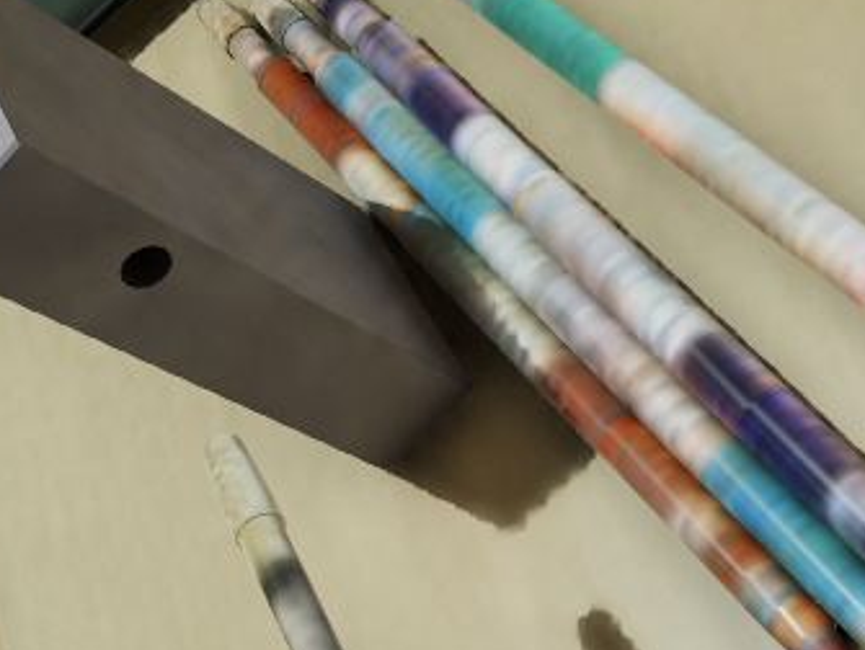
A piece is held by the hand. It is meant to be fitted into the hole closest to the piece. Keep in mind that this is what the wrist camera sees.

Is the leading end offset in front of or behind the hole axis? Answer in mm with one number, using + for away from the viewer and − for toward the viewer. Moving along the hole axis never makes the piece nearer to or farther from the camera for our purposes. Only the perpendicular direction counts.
6.8

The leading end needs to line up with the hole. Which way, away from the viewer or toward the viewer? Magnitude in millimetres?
Toward, 6.8 mm

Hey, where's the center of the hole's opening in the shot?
(146, 267)

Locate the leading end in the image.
(220, 446)

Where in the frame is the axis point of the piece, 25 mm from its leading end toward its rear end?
(287, 588)

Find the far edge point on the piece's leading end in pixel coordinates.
(227, 459)

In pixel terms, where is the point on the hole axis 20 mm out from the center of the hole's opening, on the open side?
(200, 370)

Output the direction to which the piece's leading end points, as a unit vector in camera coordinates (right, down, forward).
[-0.35, -0.74, 0.57]

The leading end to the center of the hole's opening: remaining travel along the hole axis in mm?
27.1 mm

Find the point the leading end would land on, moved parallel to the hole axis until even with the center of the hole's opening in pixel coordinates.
(147, 305)
